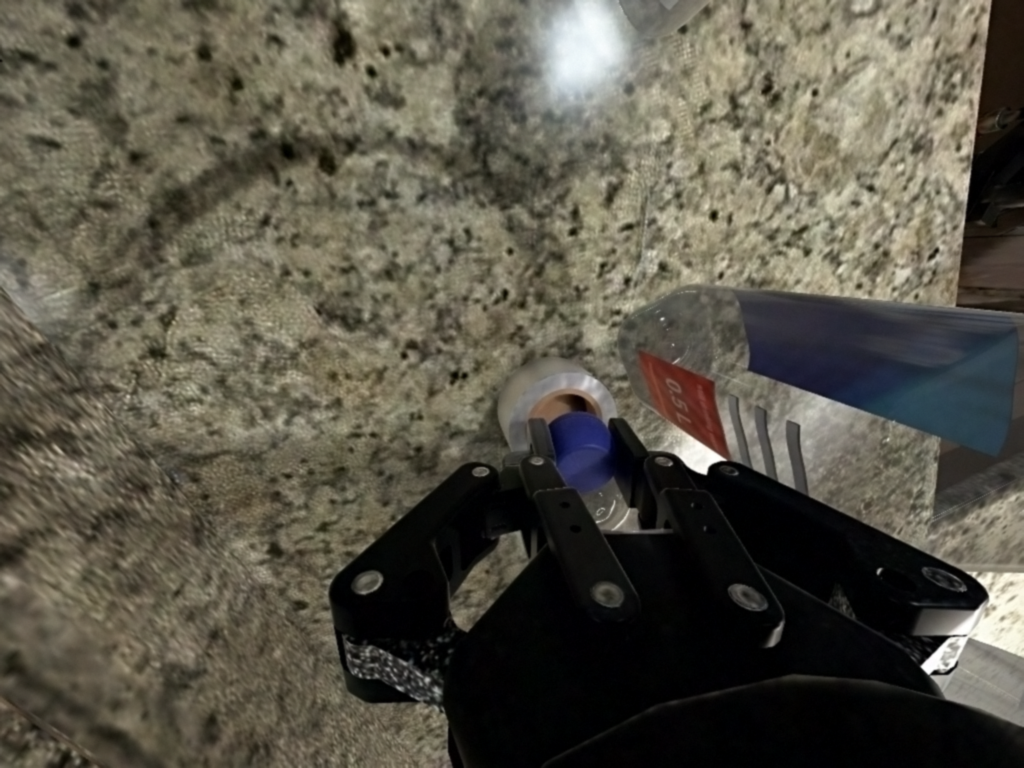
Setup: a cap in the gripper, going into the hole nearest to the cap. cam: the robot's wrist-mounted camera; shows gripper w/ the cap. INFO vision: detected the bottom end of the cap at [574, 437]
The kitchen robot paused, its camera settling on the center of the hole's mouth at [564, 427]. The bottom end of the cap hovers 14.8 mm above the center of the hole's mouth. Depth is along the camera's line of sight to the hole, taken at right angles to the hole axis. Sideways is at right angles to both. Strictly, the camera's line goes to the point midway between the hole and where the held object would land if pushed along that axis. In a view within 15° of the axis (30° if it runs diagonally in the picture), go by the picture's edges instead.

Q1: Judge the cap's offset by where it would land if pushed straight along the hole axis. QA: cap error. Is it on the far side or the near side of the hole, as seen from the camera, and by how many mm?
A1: Near side, 1.9 mm
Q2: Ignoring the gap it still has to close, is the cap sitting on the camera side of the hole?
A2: Yes
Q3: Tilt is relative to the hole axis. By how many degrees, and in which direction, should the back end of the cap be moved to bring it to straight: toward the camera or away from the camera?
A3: 3°, toward the camera
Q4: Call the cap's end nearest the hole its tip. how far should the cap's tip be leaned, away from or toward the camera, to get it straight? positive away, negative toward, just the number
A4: +3°
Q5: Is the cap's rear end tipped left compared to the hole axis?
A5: yes
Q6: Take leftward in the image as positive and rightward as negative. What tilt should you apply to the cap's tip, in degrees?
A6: 15°
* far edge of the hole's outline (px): [583, 449]
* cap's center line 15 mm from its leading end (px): [580, 459]
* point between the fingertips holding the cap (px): [574, 438]
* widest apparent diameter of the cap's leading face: 66 px
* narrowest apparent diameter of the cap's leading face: 51 px
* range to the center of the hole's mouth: 18.7 cm
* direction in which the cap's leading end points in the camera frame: [-0.04, -0.50, 0.87]
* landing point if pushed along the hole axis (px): [563, 423]
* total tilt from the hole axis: 15°
